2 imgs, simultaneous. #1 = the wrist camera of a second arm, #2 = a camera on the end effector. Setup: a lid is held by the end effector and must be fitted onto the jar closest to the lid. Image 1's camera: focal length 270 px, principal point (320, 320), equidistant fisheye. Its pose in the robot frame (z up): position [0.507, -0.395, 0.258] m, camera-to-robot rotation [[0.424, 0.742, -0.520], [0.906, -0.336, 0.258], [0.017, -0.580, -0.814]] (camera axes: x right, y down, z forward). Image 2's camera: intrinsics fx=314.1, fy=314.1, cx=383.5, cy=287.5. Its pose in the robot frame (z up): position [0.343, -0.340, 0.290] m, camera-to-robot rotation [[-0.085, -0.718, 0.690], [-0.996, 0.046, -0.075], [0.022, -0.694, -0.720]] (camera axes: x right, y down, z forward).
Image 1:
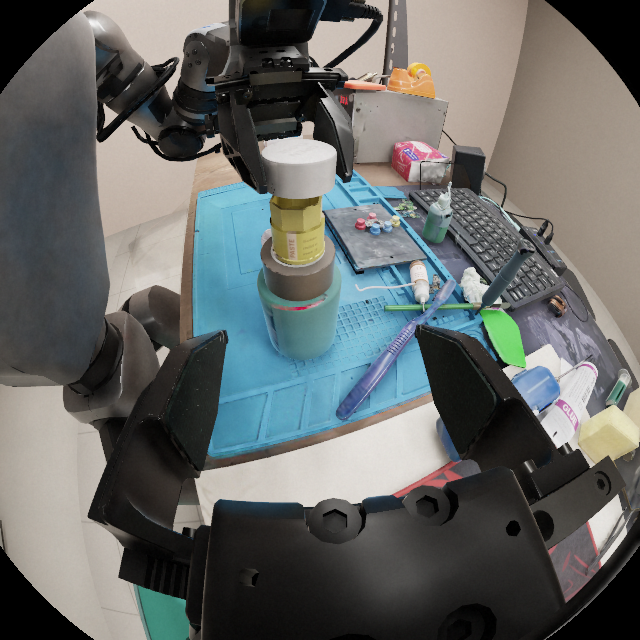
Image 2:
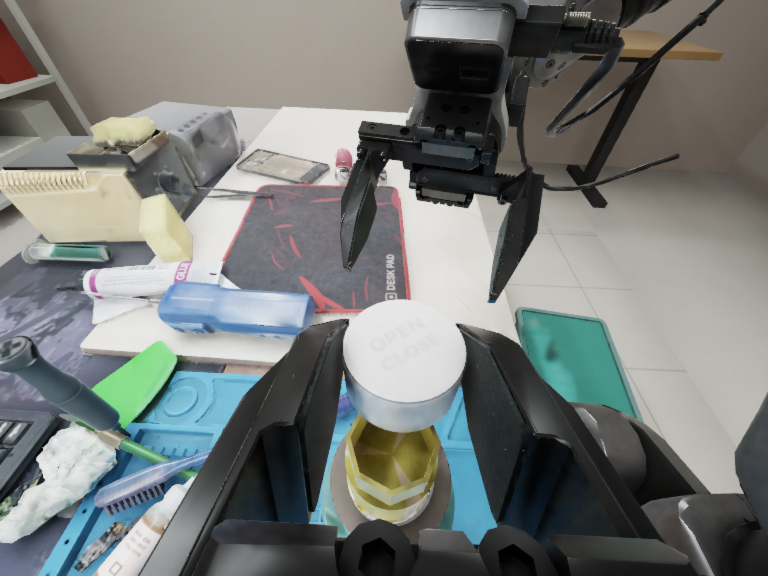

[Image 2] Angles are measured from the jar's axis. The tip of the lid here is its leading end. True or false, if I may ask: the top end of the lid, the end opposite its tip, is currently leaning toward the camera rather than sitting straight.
False
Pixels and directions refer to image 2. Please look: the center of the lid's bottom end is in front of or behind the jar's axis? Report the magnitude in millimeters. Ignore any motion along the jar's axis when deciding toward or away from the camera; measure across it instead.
Behind, 13.8 mm
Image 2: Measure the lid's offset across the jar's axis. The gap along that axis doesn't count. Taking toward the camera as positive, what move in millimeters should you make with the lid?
13.8 mm
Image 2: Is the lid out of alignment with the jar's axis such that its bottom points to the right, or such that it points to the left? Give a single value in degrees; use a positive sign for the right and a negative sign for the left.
0
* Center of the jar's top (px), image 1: (296, 197)
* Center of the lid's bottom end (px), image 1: (299, 181)
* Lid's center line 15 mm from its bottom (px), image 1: (298, 154)
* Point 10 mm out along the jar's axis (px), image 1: (295, 181)
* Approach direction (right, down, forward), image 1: [-0.02, 0.58, 0.81]
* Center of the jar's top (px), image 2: (393, 439)
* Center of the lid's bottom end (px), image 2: (400, 375)
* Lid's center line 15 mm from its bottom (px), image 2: (403, 347)
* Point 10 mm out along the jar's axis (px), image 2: (394, 428)
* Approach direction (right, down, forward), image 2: [-0.02, 0.69, 0.72]
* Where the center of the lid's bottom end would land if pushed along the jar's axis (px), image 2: (398, 398)
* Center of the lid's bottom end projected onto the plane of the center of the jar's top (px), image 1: (300, 209)
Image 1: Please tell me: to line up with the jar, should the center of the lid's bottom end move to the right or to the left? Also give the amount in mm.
Left, 1.8 mm
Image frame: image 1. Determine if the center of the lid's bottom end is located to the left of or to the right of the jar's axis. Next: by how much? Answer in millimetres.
Right, 1.8 mm
